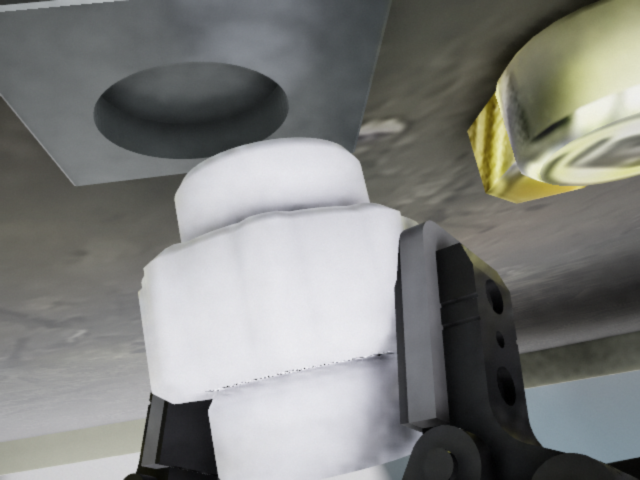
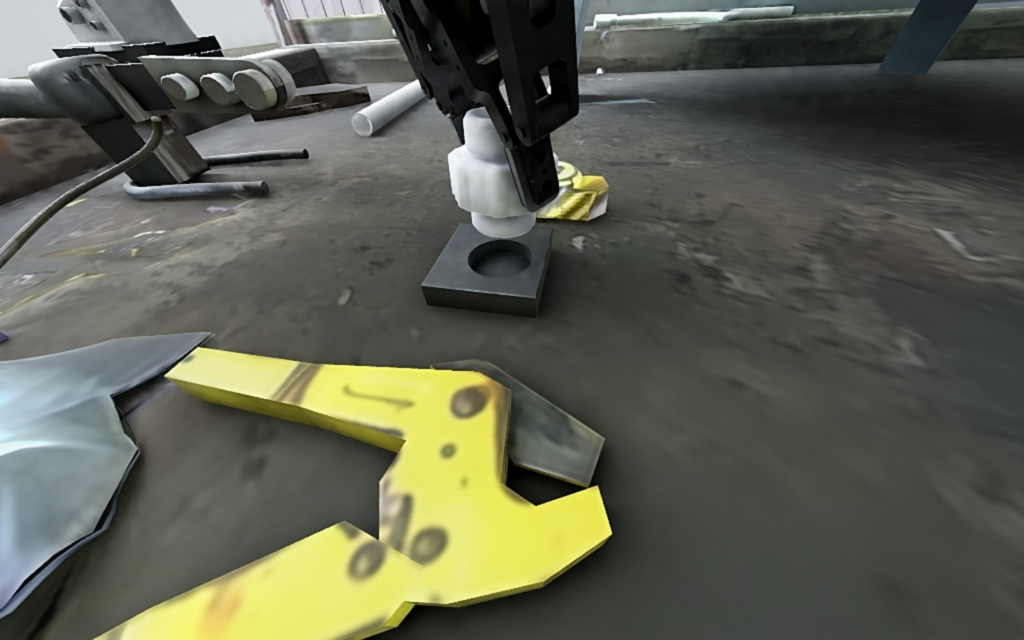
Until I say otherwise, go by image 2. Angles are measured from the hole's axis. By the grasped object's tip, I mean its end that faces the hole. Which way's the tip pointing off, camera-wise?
Toward the camera.
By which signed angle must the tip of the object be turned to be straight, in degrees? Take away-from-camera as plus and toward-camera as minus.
+2.4°
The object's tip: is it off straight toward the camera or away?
Toward, by 2.4°.
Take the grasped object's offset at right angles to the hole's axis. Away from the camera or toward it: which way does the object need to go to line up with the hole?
toward
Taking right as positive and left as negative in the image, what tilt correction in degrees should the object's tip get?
2.7°
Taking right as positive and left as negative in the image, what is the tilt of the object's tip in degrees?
-2.7°
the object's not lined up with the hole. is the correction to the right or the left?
to the left
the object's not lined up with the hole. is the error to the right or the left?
to the right
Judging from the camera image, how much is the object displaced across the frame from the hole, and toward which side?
4.5 mm toward the right
